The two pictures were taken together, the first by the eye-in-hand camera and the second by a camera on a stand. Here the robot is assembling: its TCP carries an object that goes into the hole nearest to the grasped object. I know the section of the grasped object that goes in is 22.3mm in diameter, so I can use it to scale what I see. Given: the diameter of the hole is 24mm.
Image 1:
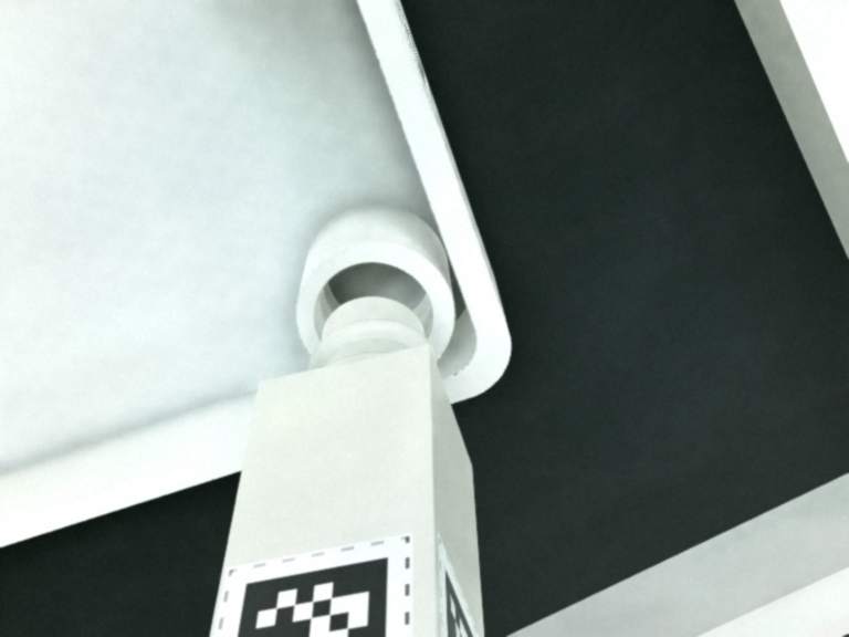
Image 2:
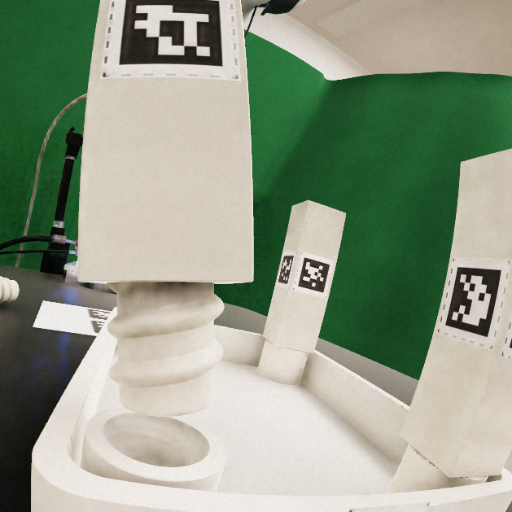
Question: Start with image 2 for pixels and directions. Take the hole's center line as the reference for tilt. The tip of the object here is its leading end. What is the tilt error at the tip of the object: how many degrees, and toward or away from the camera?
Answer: 4° toward the camera
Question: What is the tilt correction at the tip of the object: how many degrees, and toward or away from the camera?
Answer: 4° away from the camera
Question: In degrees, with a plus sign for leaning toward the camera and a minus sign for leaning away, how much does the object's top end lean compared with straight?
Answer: -4°
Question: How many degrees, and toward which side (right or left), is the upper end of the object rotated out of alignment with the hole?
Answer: 12° to the left
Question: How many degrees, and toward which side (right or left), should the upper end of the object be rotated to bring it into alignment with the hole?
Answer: 12° to the right
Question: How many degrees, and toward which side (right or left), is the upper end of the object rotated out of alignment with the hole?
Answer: 12° to the left
